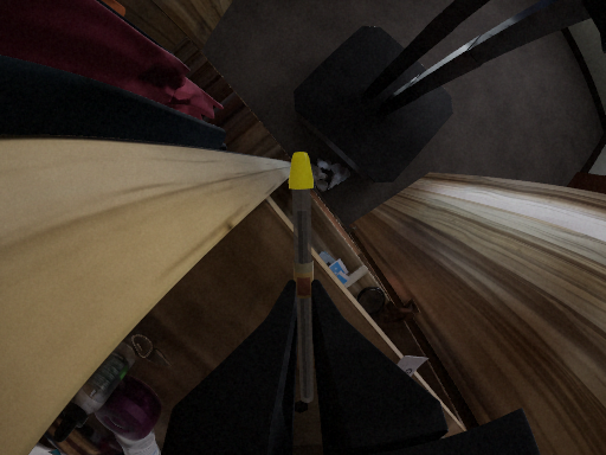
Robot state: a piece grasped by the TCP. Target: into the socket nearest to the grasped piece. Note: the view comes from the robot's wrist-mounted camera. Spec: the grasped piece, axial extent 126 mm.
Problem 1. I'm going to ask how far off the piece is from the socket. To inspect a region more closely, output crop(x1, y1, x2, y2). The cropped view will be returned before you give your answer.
crop(230, 335, 350, 455)
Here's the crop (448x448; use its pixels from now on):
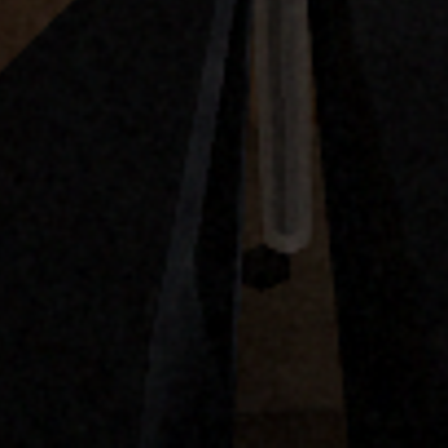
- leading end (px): x=287, y=238
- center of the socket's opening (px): x=262, y=267
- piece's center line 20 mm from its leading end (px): x=284, y=150
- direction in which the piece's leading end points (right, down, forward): [0.03, 0.97, 0.24]
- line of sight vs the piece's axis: 39°
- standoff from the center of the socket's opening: 13.4 mm
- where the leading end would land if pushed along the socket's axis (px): x=290, y=288
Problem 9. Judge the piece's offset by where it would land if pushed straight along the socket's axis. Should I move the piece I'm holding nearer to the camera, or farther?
I should move it farther.
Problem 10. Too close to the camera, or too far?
Too close.
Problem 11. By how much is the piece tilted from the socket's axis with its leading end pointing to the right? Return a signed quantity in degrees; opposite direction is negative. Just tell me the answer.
-1
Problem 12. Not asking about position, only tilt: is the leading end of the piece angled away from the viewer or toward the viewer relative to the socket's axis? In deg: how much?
0°
